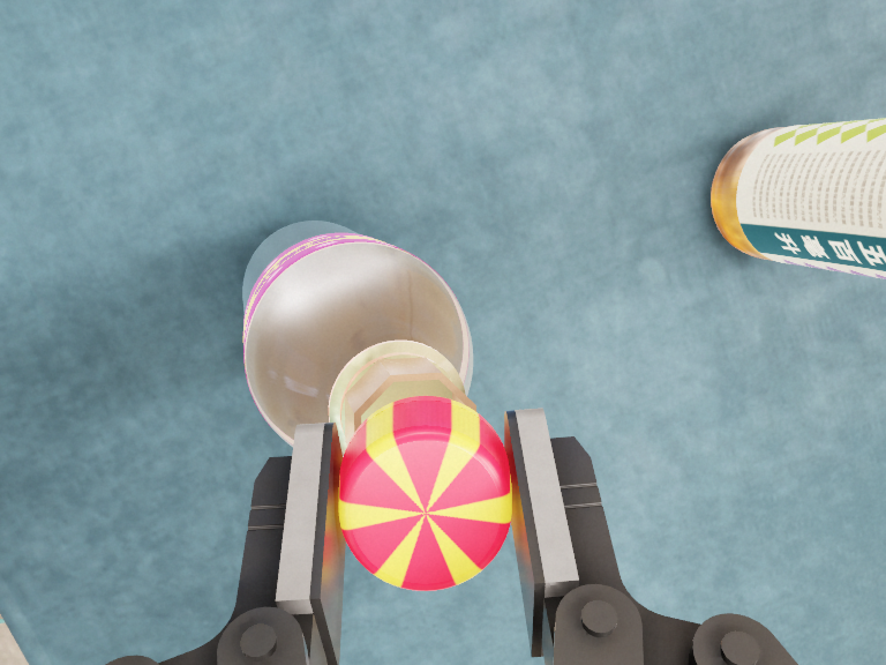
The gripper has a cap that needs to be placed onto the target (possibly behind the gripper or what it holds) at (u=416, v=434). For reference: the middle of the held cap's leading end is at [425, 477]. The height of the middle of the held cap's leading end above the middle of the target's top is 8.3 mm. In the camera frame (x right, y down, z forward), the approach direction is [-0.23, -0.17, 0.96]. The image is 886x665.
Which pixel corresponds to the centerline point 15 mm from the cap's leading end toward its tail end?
[425, 506]

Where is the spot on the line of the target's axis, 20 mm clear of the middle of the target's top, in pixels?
[439, 467]

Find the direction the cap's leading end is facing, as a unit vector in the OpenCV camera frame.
[-0.02, -0.17, 0.98]

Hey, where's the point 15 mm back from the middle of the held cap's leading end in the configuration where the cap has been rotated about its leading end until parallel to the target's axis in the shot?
[444, 506]

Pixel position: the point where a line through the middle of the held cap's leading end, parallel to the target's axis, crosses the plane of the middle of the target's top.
[416, 462]

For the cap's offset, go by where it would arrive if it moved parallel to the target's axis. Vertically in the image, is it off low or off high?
Low

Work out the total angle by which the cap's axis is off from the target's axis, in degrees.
12.4 degrees
